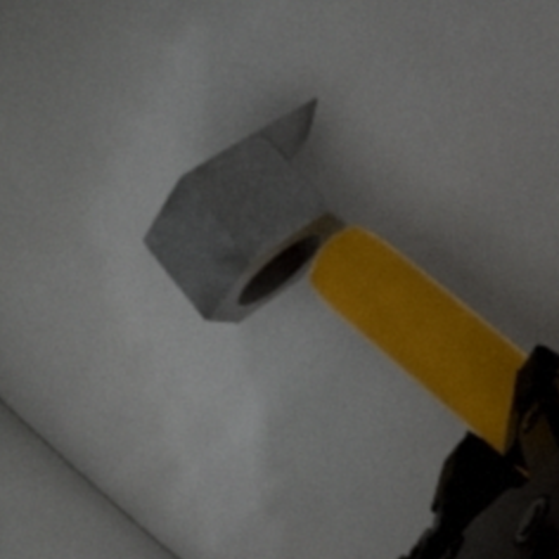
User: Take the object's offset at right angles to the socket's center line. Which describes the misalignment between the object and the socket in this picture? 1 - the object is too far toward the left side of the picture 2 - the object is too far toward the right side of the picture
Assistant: 2
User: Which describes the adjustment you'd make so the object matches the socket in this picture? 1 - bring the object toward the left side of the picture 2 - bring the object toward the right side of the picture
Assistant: 1
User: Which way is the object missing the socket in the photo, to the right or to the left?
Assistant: It's missing it to the right.
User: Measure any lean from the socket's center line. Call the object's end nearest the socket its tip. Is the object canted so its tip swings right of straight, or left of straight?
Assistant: Left
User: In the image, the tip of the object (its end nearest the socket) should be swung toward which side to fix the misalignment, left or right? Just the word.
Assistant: right
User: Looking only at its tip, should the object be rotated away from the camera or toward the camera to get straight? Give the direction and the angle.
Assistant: Toward the camera, 3°
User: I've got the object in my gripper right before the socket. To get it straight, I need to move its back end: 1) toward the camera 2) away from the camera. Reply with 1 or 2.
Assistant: 2
